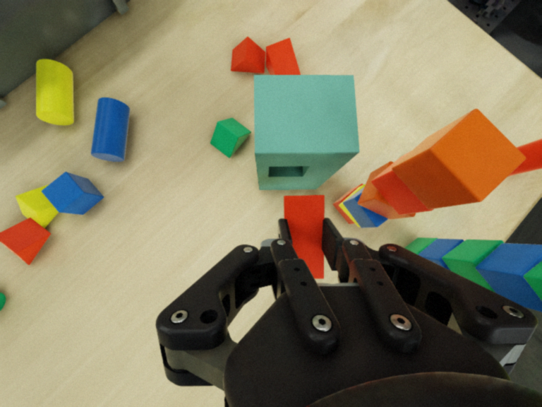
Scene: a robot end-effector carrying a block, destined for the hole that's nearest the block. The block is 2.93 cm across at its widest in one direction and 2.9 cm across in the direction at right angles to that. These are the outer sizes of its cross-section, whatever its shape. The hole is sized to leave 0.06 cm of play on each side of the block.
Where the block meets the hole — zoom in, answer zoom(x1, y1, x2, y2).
zoom(230, 120, 400, 290)
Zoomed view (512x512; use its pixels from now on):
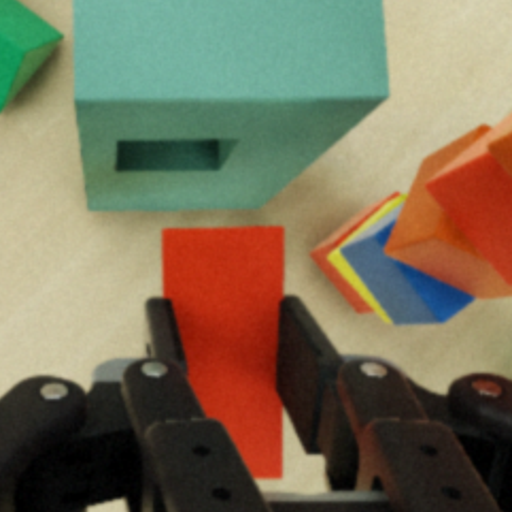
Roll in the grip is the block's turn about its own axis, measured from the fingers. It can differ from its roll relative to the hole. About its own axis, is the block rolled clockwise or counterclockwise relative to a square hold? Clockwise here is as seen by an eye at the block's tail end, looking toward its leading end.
counterclockwise
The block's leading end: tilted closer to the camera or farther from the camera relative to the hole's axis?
farther
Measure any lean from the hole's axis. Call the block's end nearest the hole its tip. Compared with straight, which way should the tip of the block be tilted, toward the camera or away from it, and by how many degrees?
Toward the camera, 11°
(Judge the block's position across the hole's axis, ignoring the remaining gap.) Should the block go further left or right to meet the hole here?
left
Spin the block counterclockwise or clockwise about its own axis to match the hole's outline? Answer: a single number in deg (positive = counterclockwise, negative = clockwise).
-5
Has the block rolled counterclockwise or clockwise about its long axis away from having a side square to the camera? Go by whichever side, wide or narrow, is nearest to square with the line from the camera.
clockwise
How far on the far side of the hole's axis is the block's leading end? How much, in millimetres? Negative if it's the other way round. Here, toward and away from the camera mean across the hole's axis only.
-0.9
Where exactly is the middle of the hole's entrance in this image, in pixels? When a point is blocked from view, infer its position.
(172, 156)
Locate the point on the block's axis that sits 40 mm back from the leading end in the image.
(225, 403)
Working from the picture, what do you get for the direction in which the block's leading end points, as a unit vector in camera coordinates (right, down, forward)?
[0.00, -0.95, 0.32]
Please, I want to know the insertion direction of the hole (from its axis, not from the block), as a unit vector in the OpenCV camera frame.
[-0.02, -0.99, 0.13]
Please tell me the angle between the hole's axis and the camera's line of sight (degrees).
74°
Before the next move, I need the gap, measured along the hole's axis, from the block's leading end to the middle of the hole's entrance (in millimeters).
24.8 mm
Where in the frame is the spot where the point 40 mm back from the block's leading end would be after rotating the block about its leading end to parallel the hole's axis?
(224, 403)
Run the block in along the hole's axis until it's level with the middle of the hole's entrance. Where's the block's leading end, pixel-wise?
(214, 153)
